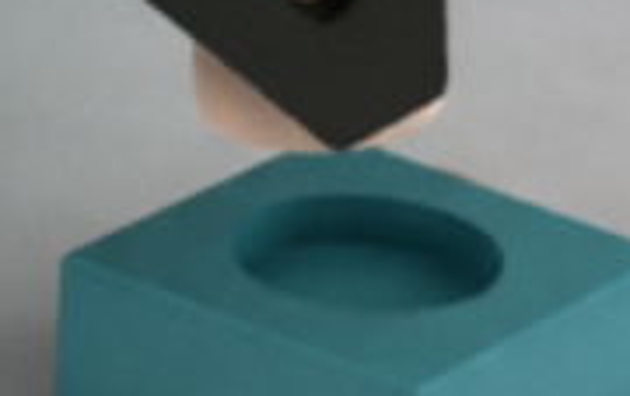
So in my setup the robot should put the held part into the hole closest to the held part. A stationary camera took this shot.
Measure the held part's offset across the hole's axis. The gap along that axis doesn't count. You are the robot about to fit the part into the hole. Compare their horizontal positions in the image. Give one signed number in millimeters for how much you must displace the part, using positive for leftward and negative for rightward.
-6.2 mm
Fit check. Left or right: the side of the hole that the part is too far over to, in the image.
Left
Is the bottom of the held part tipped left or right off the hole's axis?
right
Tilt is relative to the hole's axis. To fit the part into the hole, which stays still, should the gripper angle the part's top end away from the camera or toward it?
Angle the top end 3 degrees toward the camera.
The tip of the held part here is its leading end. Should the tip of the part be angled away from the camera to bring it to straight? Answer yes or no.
yes
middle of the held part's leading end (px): (319, 114)
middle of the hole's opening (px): (366, 251)
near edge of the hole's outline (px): (362, 310)
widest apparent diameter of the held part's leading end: 245 px
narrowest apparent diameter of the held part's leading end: 84 px
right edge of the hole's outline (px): (504, 263)
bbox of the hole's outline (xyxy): [227, 194, 504, 311]
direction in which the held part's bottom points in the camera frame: [0.01, 0.92, 0.39]
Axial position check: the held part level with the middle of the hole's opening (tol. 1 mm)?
no
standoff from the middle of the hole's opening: 16.5 mm
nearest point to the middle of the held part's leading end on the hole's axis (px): (378, 111)
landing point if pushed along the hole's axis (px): (308, 255)
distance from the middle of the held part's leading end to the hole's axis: 6.6 mm
